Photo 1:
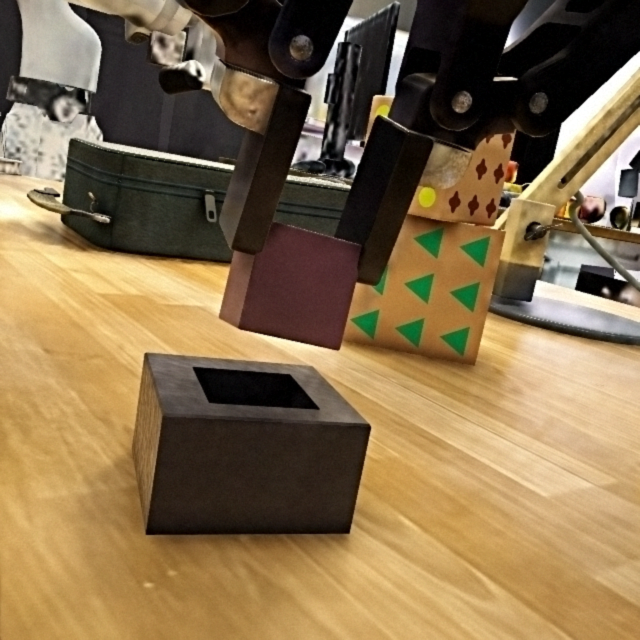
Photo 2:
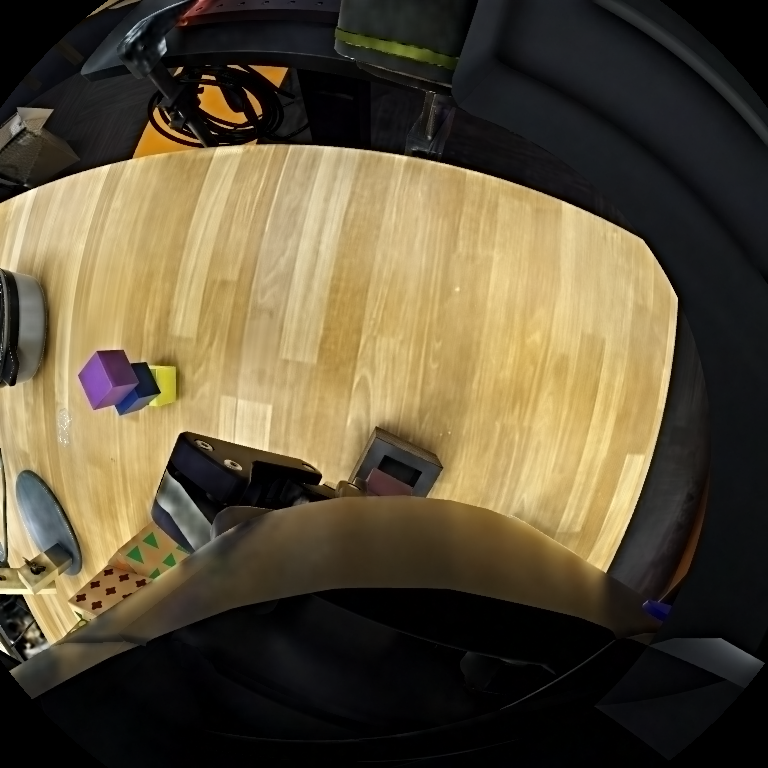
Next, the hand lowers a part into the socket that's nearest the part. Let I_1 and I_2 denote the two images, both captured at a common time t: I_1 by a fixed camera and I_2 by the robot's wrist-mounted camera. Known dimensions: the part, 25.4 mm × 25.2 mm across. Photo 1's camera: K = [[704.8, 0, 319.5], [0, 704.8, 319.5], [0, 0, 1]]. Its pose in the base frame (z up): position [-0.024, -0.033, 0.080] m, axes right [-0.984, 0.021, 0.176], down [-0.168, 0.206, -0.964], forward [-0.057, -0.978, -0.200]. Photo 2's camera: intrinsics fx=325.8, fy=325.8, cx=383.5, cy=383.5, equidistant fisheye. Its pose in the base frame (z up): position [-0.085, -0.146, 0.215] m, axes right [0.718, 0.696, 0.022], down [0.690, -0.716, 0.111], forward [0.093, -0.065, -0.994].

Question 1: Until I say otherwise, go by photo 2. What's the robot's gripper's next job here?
Tilt the part's tail end 10 degrees right and 4 degrees to the near side, pivoting on its leading end. Shift the part 0.71 cm right and 0.18 cm to the near side. Then guide it straight in.

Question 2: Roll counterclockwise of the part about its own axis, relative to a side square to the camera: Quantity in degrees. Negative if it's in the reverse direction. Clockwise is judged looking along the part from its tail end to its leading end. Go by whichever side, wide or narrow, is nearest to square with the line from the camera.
-14
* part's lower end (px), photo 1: [276, 334]
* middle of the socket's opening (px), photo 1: [253, 387]
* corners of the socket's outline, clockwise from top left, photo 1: [191, 366], [290, 374], [320, 409], [209, 403]
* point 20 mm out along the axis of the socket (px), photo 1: [266, 307]
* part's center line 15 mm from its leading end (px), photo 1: [290, 275]
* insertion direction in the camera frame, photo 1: [-0.18, 0.96, 0.20]
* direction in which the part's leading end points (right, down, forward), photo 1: [-0.23, 0.97, 0.02]
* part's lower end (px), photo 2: [383, 493]
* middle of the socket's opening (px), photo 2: [394, 480]
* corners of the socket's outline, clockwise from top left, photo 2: [384, 454], [422, 471], [402, 505], [365, 489]
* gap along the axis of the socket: 1.25 cm
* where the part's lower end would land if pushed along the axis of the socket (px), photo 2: [382, 484]
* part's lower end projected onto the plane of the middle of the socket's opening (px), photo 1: [268, 381]

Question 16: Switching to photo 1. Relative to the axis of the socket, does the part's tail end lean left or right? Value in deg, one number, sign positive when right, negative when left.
4

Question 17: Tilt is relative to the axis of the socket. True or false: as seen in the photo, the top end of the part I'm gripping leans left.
False

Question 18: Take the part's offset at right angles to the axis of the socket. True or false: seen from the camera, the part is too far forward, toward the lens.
False

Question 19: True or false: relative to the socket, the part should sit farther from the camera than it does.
False
